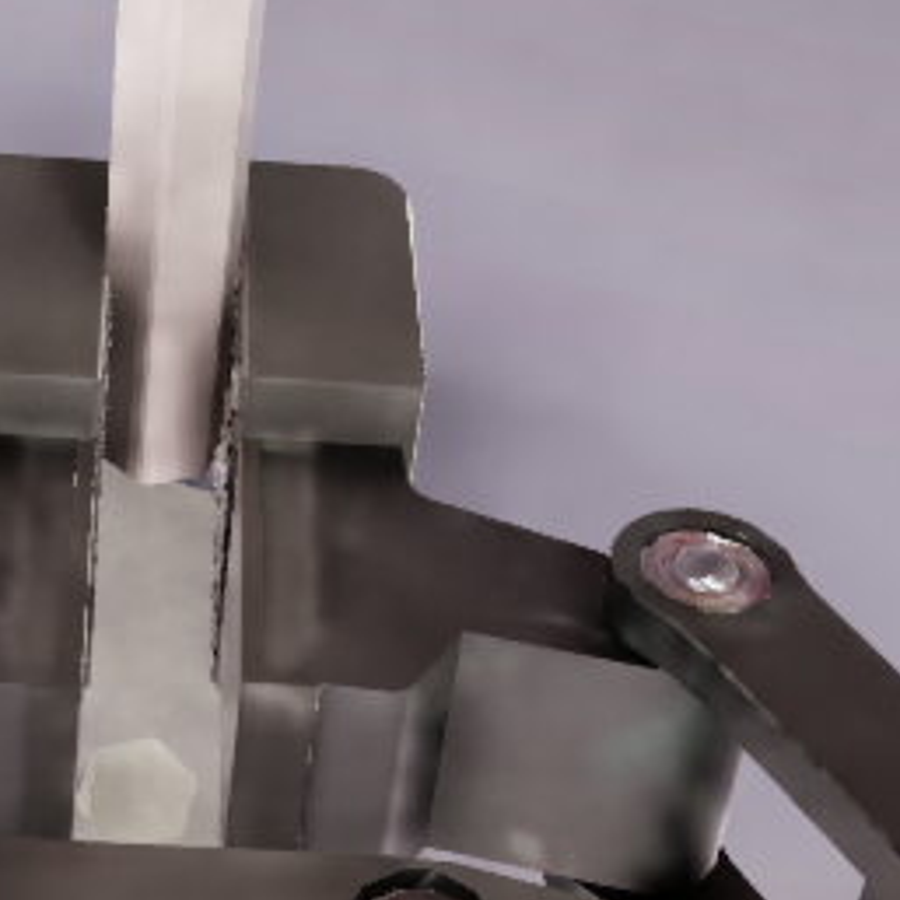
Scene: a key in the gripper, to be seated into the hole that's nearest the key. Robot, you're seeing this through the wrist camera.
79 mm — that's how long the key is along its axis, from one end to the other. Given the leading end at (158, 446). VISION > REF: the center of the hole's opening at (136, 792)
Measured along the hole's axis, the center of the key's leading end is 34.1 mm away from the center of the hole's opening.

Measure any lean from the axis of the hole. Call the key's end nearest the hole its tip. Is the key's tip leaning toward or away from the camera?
It's leaning toward the camera.

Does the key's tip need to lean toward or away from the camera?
It needs to lean away from the camera.

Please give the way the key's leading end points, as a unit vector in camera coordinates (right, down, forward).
[-0.06, 0.71, 0.70]

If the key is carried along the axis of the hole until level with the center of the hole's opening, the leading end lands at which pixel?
(135, 730)

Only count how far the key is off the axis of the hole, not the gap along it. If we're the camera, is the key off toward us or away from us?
away from us

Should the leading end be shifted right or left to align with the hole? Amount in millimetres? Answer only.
right, 0.3 mm
